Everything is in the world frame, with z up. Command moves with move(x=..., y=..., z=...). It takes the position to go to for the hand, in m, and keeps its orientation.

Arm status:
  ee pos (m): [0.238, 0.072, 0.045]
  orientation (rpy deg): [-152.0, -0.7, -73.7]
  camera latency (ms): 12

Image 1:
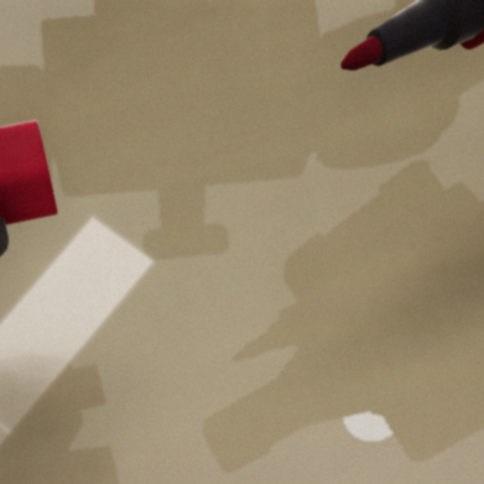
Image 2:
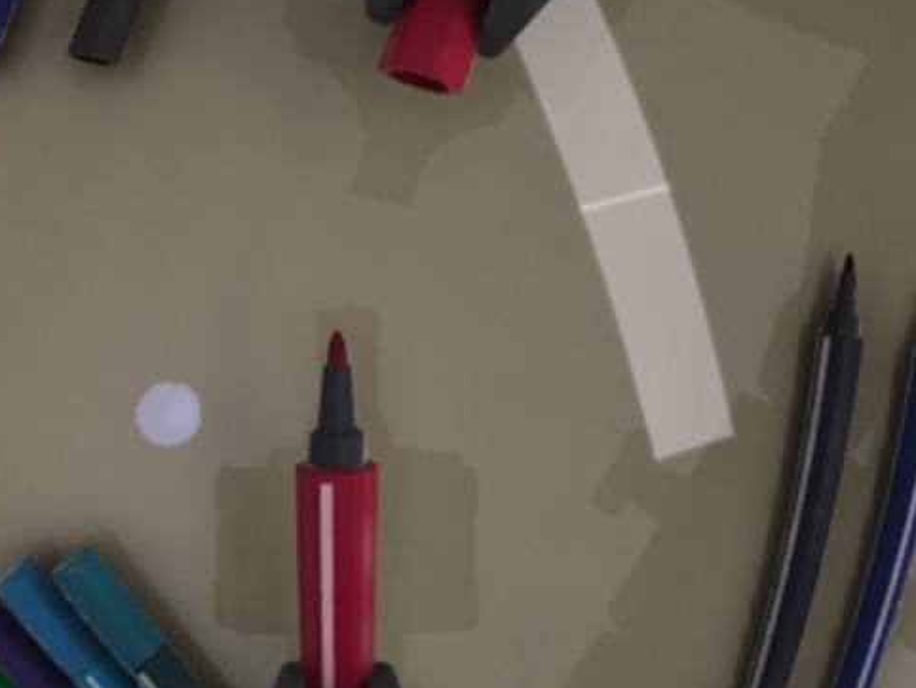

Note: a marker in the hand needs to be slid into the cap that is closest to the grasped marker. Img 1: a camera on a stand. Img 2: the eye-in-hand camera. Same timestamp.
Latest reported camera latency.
12 ms

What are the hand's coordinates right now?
[0.238, 0.072, 0.045]
